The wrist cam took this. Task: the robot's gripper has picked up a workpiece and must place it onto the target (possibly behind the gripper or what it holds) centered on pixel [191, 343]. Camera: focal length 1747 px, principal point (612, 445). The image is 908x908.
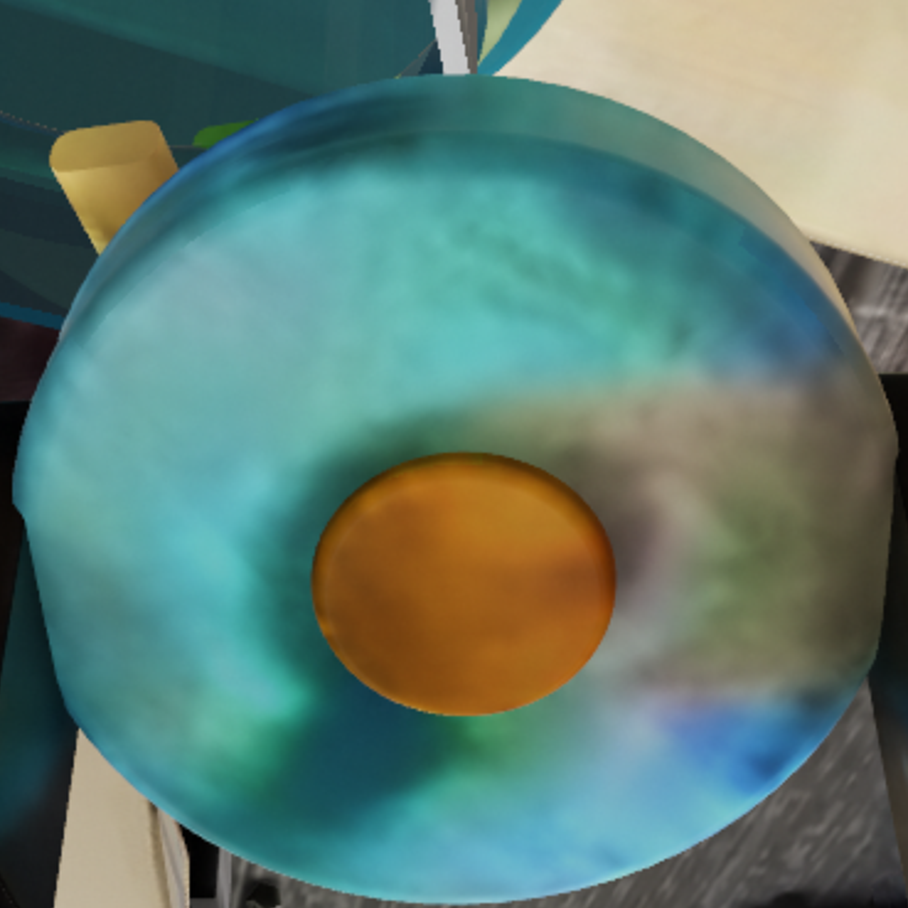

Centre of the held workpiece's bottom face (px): (466, 472)
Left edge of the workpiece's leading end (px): (44, 445)
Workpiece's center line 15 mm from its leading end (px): (468, 563)
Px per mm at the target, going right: 11.4
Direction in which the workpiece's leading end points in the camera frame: [-0.08, -0.45, 0.89]
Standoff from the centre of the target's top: 16.3 mm
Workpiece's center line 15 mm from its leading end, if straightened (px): (468, 625)
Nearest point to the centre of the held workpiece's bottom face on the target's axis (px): (175, 492)
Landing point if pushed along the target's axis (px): (464, 325)

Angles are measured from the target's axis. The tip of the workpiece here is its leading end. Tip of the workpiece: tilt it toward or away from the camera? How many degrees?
Toward, 26°

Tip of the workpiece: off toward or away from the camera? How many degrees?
Away, 26°

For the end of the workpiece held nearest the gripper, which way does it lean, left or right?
left

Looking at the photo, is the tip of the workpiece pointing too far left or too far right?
It's pointing too far right.

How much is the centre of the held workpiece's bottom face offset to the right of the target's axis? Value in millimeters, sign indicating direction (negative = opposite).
+24.2

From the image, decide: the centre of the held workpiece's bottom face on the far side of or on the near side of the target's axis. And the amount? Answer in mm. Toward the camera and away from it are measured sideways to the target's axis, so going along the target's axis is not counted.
4.7 mm to the near side

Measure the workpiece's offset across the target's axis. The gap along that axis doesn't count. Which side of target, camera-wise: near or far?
Near.
